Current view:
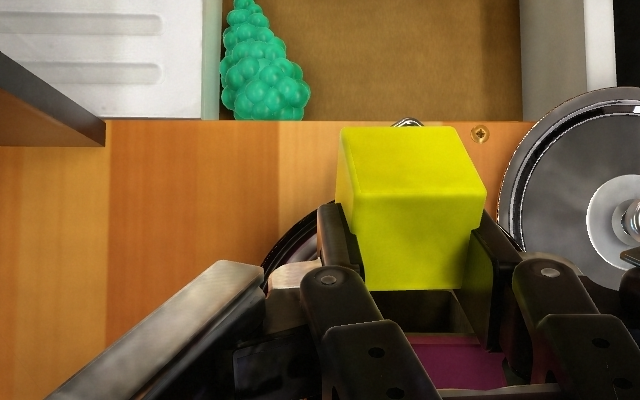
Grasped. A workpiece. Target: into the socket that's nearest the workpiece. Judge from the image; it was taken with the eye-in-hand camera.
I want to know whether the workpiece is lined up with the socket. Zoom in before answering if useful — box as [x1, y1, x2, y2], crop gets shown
[230, 40, 590, 400]
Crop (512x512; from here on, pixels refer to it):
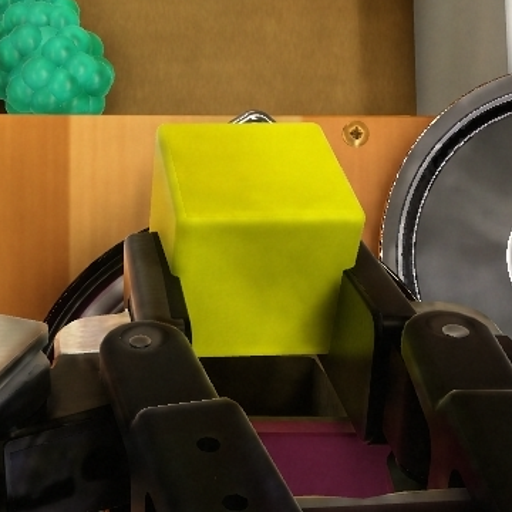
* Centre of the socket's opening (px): (248, 383)
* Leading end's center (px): (235, 303)
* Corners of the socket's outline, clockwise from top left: (159, 354), (313, 356), (354, 416), (171, 415)
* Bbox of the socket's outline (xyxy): [159, 354, 354, 416]
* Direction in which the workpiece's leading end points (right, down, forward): [-0.05, 0.81, 0.58]
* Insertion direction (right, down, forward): [-0.02, 0.98, 0.19]
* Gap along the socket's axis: 17.4 mm
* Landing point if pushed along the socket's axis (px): (231, 394)
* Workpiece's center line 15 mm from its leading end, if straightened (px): (239, 220)
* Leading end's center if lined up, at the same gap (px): (253, 294)
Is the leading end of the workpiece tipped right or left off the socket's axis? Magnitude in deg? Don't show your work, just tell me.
5° left
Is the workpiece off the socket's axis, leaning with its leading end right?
No
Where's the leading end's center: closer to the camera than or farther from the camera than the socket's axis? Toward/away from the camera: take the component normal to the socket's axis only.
Closer
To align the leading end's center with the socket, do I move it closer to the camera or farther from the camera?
Farther
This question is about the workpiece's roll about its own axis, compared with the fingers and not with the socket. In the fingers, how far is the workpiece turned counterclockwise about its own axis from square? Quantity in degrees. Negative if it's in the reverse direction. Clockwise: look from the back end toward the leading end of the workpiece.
1
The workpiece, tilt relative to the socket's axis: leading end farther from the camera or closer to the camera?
Farther
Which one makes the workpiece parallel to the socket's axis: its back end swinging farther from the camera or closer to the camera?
Farther
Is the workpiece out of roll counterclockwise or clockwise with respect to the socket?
Counterclockwise
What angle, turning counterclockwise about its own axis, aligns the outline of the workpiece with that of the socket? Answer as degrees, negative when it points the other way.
-4
